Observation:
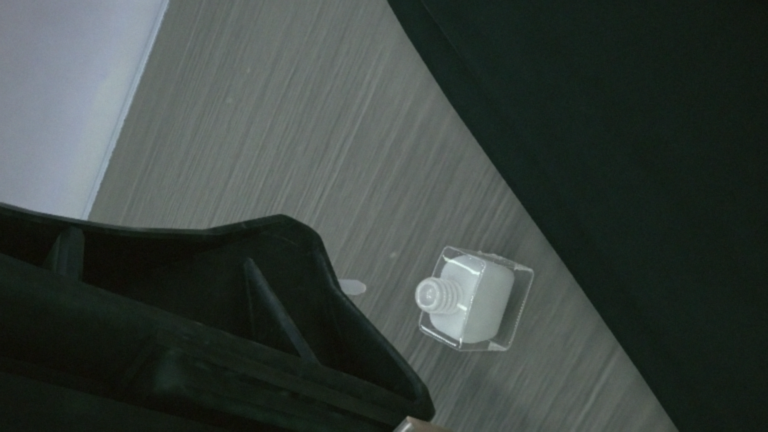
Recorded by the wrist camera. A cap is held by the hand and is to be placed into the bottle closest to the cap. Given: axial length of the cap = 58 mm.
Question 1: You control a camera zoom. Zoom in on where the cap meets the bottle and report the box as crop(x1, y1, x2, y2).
crop(320, 200, 510, 390)
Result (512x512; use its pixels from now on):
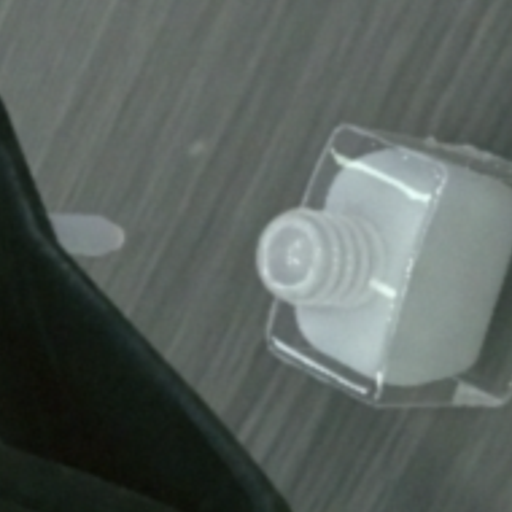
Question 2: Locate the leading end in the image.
(116, 237)
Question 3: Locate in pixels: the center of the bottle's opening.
(286, 255)
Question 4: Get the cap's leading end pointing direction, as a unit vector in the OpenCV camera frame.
[0.64, 0.14, 0.76]
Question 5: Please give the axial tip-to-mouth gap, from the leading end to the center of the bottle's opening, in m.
0.033
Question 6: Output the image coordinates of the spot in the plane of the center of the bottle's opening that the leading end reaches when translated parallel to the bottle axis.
(306, 255)
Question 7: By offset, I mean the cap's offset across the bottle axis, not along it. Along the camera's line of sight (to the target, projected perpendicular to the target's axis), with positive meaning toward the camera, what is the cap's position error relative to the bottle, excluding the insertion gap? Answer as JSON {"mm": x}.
{"mm": 3}
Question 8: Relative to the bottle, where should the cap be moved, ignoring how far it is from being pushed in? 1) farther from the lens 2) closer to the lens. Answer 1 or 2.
1
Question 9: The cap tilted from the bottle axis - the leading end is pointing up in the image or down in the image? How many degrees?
0°
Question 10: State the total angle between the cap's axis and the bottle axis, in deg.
3
